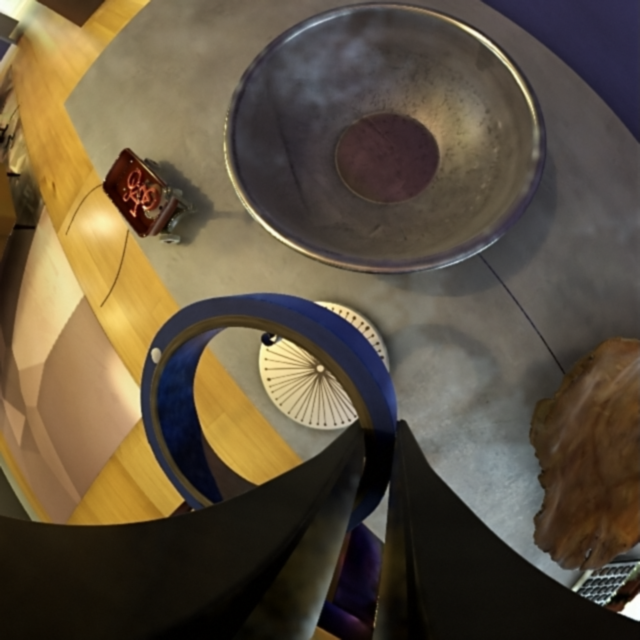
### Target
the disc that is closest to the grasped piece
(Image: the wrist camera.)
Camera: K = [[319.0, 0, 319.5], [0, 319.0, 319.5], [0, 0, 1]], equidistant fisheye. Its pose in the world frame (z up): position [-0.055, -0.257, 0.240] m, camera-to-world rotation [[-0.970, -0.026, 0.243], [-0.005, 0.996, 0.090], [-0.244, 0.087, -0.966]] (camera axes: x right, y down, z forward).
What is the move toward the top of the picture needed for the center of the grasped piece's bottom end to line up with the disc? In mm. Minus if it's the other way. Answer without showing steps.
-11
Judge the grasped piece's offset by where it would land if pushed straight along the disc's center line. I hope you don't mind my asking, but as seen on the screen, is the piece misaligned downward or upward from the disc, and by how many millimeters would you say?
Upward, 11 mm
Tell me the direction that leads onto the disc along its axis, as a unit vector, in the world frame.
[0.00, 0.00, -1.00]
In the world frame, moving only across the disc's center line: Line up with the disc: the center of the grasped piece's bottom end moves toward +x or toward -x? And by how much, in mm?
12 mm +x
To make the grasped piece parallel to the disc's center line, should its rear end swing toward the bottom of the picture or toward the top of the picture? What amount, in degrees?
2° up
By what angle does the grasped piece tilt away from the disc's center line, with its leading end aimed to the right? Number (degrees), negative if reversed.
0
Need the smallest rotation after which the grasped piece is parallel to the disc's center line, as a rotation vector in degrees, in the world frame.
[2, 0, 0]
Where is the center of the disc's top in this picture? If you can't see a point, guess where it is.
(320, 368)
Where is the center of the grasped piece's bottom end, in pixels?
(272, 415)
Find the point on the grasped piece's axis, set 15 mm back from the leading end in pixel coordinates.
(256, 432)
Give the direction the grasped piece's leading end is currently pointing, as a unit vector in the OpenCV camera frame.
[0.25, -0.12, 0.96]
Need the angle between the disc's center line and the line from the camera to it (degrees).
20
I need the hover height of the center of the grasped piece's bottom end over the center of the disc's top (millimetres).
124
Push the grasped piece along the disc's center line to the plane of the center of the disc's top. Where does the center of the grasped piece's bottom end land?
(335, 354)
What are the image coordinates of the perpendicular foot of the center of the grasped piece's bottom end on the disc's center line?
(246, 436)
